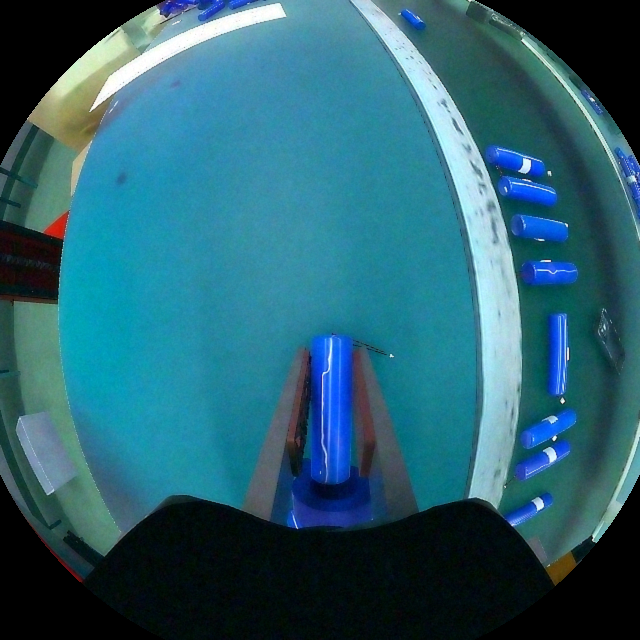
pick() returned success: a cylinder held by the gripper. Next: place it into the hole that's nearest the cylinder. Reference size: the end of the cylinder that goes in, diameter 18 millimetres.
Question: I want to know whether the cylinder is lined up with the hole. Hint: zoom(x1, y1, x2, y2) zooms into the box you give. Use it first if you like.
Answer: zoom(230, 330, 460, 560)
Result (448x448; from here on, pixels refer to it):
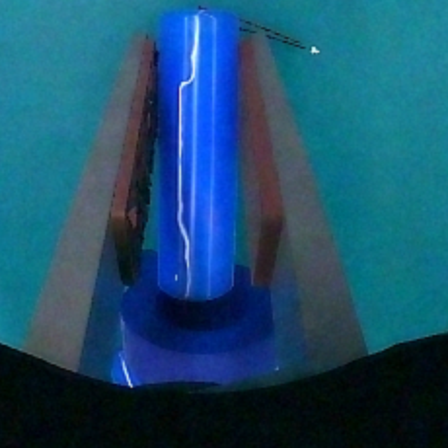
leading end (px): [195, 286]
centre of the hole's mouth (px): [203, 301]
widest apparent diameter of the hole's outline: 96 px
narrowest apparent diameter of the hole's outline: 55 px
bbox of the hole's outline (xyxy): [155, 276, 251, 331]
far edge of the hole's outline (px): [203, 276]
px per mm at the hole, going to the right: 4.2
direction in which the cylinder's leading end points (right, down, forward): [-0.01, 0.99, -0.16]
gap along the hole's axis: 2.6 mm
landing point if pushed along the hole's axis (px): [195, 294]
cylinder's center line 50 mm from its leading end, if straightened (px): [194, 91]
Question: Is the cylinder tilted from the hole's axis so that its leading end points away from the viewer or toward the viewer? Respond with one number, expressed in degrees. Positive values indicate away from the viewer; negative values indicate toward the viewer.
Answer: -8
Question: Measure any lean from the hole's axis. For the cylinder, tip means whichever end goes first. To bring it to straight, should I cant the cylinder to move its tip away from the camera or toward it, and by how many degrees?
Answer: Tip away from the camera, 8°
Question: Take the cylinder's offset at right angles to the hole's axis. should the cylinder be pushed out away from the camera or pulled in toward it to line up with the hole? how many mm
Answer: pulled in toward the camera, 3.3 mm
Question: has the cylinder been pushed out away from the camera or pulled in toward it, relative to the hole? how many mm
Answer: pushed out away from the camera, 3.3 mm
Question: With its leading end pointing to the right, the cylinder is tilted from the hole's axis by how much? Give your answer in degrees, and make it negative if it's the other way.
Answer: -1
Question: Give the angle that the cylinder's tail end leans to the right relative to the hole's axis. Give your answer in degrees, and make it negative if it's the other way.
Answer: 1
